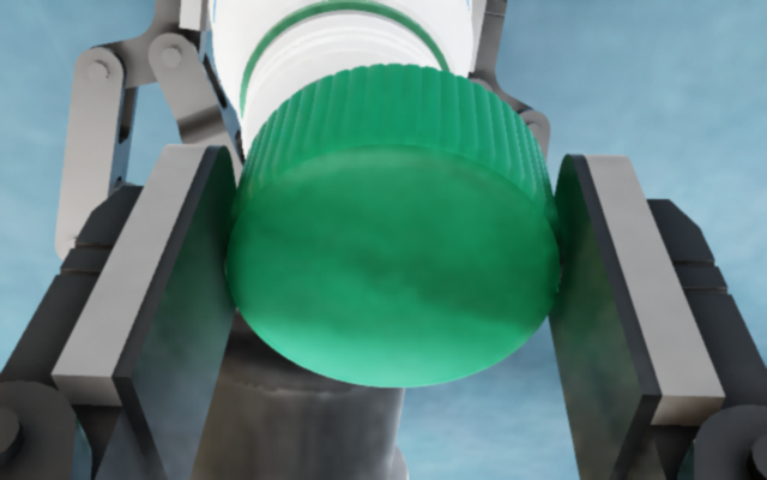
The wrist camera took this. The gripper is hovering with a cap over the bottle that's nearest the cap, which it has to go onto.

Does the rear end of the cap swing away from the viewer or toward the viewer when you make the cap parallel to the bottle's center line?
Toward
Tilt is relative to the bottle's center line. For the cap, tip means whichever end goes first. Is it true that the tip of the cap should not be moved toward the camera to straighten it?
Yes
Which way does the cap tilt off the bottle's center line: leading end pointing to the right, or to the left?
Right
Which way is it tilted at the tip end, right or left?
right
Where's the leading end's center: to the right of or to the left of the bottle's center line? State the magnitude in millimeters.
Right, 6 mm
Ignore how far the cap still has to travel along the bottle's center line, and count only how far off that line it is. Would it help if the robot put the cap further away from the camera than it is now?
Yes
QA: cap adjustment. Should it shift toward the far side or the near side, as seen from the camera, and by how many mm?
Far side, 2 mm
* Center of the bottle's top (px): (351, 149)
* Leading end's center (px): (394, 201)
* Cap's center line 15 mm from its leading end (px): (392, 276)
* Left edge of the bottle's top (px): (244, 160)
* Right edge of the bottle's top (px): (457, 138)
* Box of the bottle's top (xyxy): [242, 47, 456, 234]
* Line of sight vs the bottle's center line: 30°
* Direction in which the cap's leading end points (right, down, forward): [0.03, -0.65, 0.76]
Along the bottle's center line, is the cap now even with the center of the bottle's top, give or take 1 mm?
No
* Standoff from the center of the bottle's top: 19 mm
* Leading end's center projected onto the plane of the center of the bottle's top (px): (385, 134)
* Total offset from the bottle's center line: 6 mm
